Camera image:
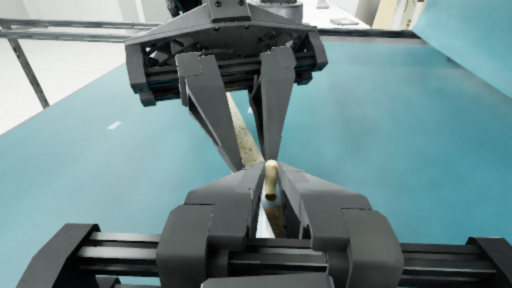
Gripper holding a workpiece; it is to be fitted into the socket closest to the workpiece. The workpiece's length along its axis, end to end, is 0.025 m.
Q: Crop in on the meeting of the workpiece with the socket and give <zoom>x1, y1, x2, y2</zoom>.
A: <zoom>210, 120, 310, 220</zoom>
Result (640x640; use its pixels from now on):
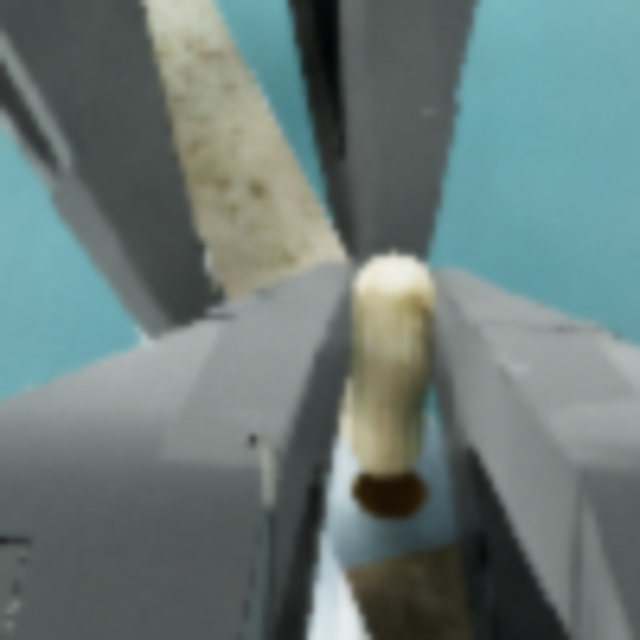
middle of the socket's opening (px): (389, 491)
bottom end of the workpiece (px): (385, 454)
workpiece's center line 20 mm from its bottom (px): (393, 312)
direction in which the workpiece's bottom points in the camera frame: [-0.01, 0.81, 0.59]

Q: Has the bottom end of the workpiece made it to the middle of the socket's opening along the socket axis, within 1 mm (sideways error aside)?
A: yes
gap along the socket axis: 0 mm
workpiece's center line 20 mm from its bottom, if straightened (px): (392, 310)
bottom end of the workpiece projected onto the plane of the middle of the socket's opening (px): (385, 457)

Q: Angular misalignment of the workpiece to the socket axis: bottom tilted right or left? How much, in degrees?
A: 0°

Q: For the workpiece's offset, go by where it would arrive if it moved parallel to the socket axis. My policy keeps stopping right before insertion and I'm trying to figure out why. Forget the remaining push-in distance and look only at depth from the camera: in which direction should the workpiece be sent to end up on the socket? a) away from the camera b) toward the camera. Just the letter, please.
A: b
